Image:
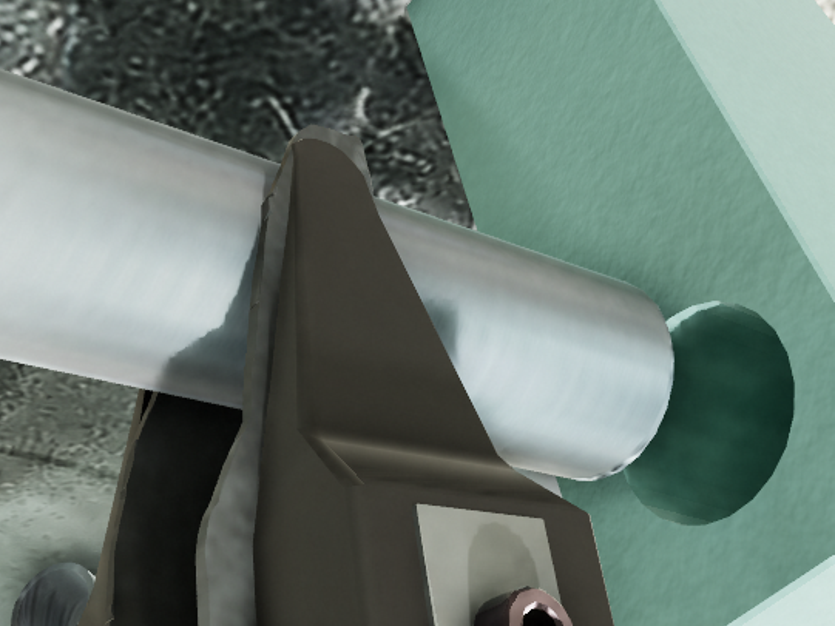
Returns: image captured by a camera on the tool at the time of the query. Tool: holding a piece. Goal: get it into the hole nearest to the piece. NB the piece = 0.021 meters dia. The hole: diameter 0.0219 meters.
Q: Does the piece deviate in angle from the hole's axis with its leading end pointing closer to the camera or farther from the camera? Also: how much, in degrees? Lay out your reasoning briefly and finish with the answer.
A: If it were straight, the piece would be seen about 49° from end-on
It's seen about 46° from end-on
Its rear end leans 49 - 46 = 3° closer to the camera, so its leading end points farther from the camera
Final answer: farther, 3 degrees

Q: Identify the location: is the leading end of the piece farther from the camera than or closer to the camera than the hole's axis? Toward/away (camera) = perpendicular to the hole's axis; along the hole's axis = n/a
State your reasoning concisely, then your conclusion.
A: Leading end at (593, 378), hole at (698, 410)
Gap along the axis ≈ 3.6 mm
Pushed straight in, it lands at (619, 386)
Its miss has a component of 82.5 px farther from the camera
Scale that way ≈ 7.15 px/mm
Offset = 82.5 / 7.15 = 11.5 mm
Final answer: farther

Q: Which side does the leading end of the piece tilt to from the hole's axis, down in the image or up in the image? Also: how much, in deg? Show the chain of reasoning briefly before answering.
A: Leading end at (593, 378)
50 mm back along its center line: (157, 258)
If it were straight, that would be at (151, 237)
The difference has a component of 17.9 px down in the image
At about 12.03 px/mm, that's 17.9 / 12.03 = 1.5 mm
Its rear end leans asin(1.5 / 50) = 2° that way, so its leading end points up in the image
Final answer: up, 2 degrees

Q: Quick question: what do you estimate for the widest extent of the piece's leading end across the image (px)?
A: 204 px

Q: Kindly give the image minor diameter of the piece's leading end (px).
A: 145 px

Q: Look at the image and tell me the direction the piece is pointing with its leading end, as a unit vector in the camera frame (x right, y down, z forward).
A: [0.83, 0.25, 0.50]

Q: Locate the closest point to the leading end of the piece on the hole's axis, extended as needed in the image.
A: (671, 402)
